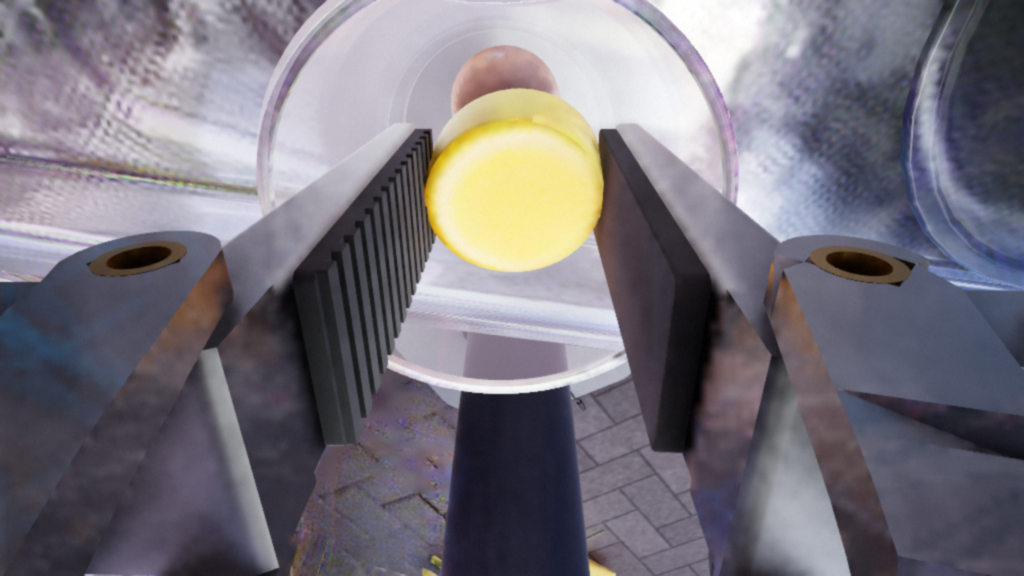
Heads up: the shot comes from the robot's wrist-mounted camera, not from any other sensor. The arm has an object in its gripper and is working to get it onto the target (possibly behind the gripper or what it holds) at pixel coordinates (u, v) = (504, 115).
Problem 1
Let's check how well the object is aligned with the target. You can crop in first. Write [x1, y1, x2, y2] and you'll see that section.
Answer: [380, 20, 620, 260]
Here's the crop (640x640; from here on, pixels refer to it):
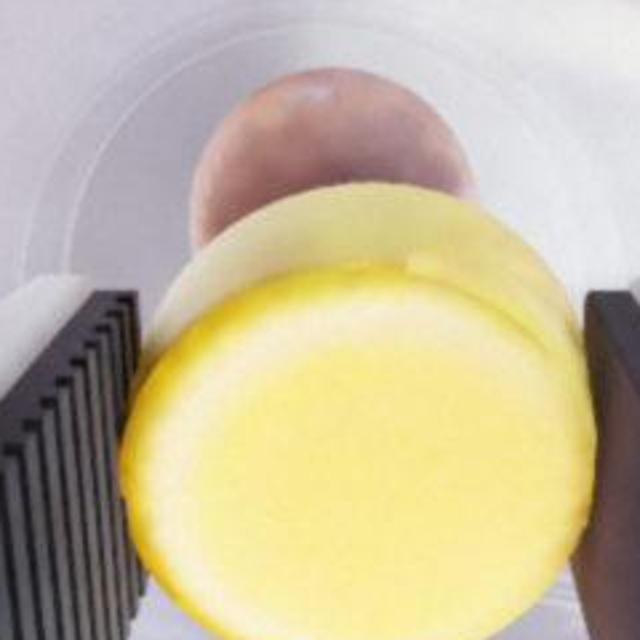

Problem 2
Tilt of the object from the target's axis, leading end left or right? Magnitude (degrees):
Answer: 0°

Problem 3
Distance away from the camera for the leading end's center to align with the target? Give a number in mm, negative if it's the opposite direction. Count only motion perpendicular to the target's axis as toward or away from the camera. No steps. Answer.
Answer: -4

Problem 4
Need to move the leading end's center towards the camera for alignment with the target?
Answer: Yes

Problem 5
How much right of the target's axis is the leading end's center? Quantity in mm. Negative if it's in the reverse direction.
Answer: 3

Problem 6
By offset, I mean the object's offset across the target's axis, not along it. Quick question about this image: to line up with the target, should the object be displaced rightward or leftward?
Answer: It should be displaced leftward.

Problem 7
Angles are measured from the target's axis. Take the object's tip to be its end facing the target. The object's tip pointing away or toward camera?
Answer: toward

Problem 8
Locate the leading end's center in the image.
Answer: x=360, y=390

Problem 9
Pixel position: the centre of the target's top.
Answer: x=330, y=255

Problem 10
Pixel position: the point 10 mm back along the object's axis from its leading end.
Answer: x=360, y=464

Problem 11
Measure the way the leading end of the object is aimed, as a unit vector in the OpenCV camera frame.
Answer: [0.01, -0.66, 0.75]

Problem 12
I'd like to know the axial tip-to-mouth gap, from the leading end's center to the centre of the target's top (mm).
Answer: 17

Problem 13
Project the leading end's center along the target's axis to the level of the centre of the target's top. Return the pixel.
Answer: x=361, y=310
